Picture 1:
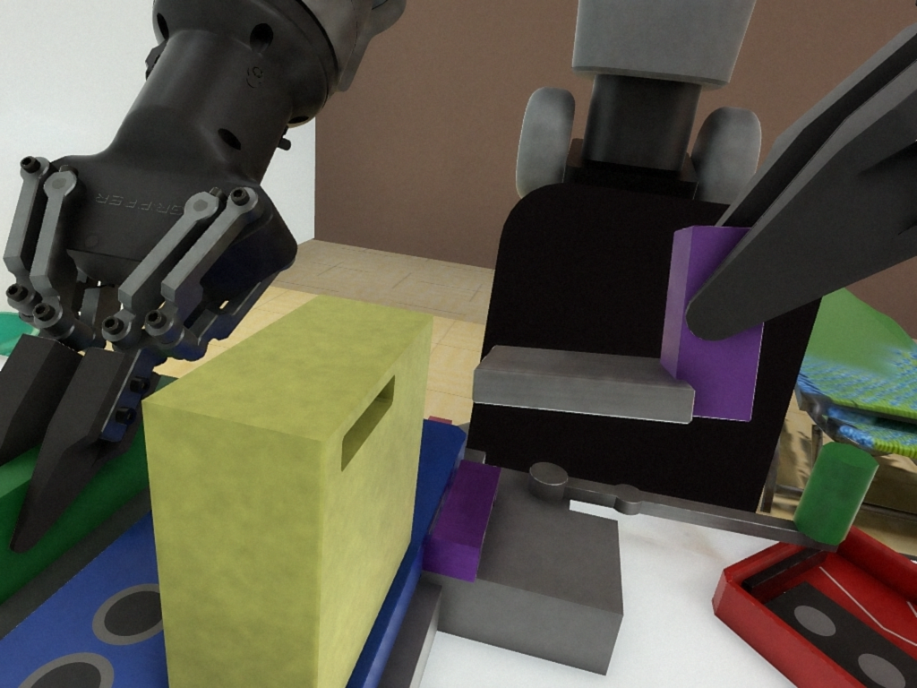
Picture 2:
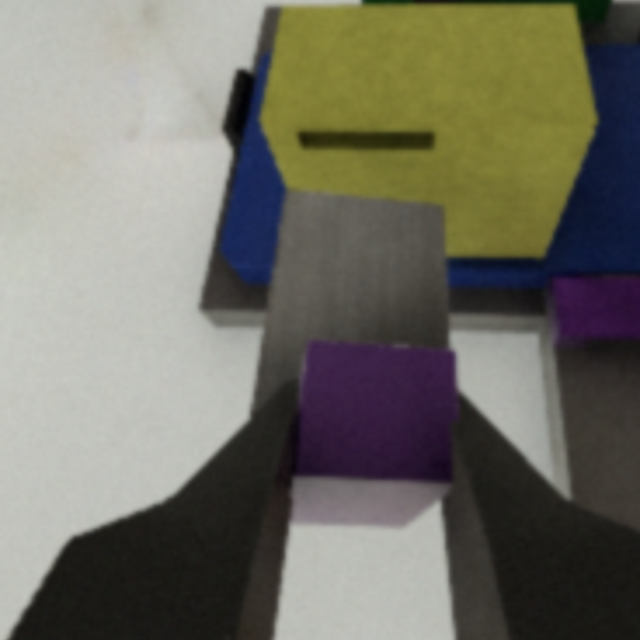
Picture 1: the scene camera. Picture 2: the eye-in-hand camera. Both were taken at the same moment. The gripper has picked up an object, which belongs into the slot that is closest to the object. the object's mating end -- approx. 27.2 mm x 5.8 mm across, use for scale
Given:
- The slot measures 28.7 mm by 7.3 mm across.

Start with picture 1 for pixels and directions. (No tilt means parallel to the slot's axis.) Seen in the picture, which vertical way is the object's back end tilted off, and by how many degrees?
Up, 6°
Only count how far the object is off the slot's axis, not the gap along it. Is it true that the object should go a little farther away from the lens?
Yes
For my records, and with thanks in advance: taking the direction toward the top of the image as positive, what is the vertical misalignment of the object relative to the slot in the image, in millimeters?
+13.1 mm
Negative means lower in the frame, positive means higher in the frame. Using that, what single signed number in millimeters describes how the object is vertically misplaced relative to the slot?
+13.1 mm
